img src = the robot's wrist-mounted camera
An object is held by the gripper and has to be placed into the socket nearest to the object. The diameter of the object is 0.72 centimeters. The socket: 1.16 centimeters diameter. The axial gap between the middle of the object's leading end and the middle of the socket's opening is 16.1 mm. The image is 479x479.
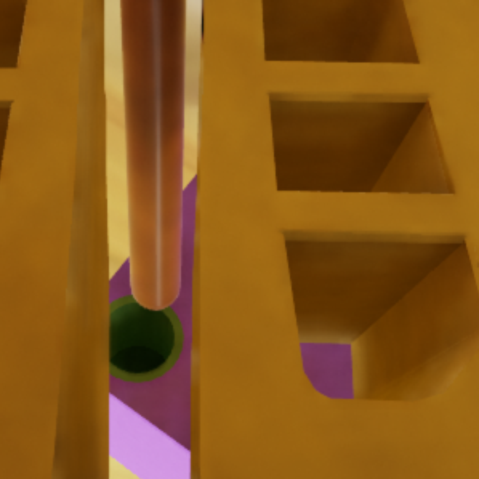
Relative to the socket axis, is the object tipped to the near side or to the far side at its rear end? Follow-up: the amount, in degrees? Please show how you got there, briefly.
Leading end at (155, 293)
50 mm back along its center line: (153, 70)
If it were straight, that would be at (161, 64)
The difference has a component of 5.4 px to the near side
At about 6.64 px/mm, that's 5.4 / 6.64 = 0.8 mm
Its rear end leans asin(0.8 / 50) = 1° that way, so its leading end points to the far side
So: 1° to the near side
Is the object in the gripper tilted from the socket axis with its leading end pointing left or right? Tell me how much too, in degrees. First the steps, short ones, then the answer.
Leading end at (155, 293)
50 mm back along its center line: (153, 70)
If it were straight, that would be at (161, 64)
The difference has a component of 7.2 px left
At about 8.74 px/mm, that's 7.2 / 8.74 = 0.8 mm
Its rear end leans asin(0.8 / 50) = 1° that way, so its leading end points right
So: 1° right
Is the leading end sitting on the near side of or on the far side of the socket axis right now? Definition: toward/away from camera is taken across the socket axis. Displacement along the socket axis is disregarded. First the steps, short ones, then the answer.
Leading end at (155, 293), socket at (137, 336)
Gap along the axis ≈ 16.1 mm
Pushed straight in, it lands at (154, 346)
Its miss has a component of 9.9 px to the near side
Scale that way ≈ 6.12 px/mm
Offset = 9.9 / 6.12 = 1.6 mm
So: Near side
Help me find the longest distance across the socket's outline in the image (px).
74
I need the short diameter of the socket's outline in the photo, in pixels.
71
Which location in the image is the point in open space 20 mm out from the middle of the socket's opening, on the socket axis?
(137, 268)
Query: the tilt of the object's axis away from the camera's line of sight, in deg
29
